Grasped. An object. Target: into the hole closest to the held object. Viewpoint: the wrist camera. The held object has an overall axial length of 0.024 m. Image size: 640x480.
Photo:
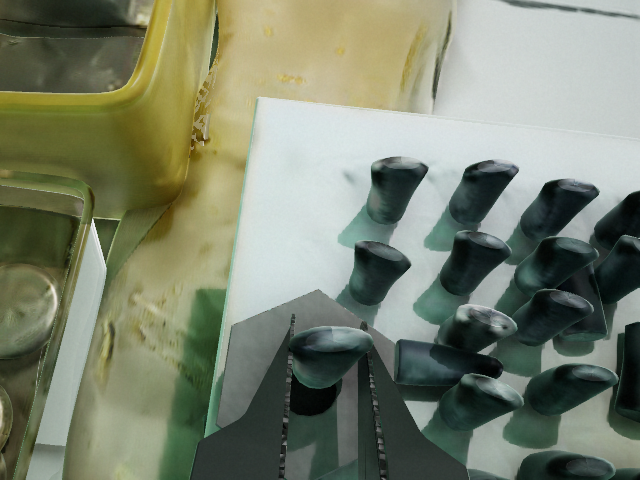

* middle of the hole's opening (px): (308, 382)
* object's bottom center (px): (317, 361)
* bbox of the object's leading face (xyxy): [291, 334, 344, 388]
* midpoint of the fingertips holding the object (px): (327, 321)
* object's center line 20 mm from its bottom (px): (329, 346)
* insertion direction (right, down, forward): [-0.05, 0.36, 0.93]
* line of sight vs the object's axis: 9°
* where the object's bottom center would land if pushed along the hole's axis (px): (317, 363)
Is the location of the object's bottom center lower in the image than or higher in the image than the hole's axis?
higher
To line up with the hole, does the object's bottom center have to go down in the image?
yes
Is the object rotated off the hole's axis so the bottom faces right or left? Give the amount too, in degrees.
left, 3°
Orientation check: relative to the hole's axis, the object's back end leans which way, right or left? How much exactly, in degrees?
right, 3°
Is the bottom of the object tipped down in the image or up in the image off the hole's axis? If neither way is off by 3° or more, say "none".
none
